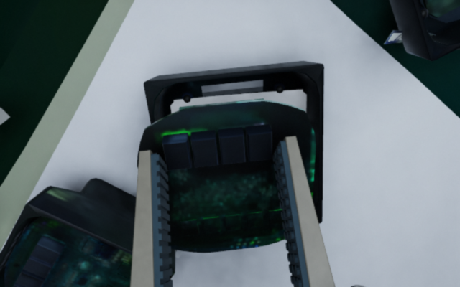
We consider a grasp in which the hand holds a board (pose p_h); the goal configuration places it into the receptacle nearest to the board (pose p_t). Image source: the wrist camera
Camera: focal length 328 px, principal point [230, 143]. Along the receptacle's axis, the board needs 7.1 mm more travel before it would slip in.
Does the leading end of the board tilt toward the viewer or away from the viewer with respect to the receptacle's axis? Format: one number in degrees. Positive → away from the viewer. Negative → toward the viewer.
-8.1
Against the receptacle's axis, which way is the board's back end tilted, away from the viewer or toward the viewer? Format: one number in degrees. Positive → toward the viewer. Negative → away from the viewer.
-8.1
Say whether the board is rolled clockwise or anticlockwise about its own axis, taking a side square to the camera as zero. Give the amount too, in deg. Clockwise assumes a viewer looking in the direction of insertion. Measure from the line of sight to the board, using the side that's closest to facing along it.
Clockwise, 2.4°
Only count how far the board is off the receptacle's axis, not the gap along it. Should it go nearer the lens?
Yes
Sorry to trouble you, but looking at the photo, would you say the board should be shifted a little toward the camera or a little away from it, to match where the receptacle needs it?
toward
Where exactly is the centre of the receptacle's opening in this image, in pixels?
[241, 159]
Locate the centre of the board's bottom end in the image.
[228, 174]
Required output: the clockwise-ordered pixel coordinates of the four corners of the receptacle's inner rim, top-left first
[147, 85], [320, 67], [319, 220], [175, 237]
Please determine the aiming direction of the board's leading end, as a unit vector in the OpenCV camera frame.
[-0.09, -0.48, 0.87]
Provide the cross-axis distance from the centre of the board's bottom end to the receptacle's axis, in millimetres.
8.9 mm
